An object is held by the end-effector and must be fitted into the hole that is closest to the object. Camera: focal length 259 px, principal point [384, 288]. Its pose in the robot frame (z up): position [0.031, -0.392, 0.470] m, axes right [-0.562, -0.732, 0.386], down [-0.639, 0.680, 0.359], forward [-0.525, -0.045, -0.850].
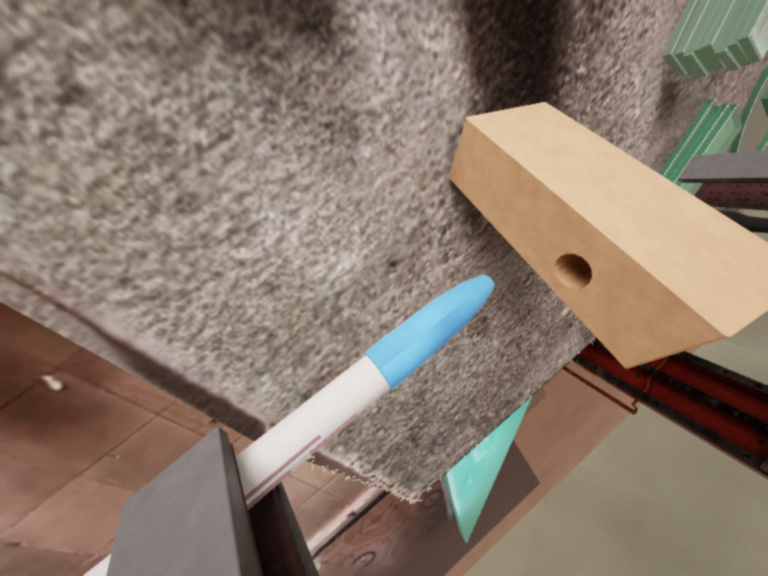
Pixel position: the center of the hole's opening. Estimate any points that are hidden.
[571, 271]
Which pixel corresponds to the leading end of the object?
[488, 280]
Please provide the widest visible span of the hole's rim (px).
40
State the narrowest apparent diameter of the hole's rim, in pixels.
33
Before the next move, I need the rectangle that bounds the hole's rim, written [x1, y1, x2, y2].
[554, 253, 591, 288]
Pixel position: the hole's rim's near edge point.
[589, 264]
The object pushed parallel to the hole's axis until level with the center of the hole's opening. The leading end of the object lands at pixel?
[568, 247]
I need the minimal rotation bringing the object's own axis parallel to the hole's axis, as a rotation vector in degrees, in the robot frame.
[-8, 4, -11]
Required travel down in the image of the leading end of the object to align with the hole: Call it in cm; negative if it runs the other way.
+0.88
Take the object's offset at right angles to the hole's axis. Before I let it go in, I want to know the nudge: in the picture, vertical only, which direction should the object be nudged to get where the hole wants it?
Down
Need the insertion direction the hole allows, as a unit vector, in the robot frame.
[-0.43, -0.90, 0.00]
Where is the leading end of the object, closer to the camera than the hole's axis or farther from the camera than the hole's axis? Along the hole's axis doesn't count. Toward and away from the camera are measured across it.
closer
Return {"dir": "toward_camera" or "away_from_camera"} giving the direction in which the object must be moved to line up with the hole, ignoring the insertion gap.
{"dir": "away_from_camera"}
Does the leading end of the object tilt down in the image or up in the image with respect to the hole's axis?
up
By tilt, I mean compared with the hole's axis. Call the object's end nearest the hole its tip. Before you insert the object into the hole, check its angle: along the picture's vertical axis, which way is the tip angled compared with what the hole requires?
Up
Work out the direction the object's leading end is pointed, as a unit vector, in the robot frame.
[-0.25, -0.96, -0.15]
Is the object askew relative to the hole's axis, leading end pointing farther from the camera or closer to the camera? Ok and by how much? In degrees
0°
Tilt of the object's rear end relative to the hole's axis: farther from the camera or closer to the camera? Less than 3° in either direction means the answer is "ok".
ok
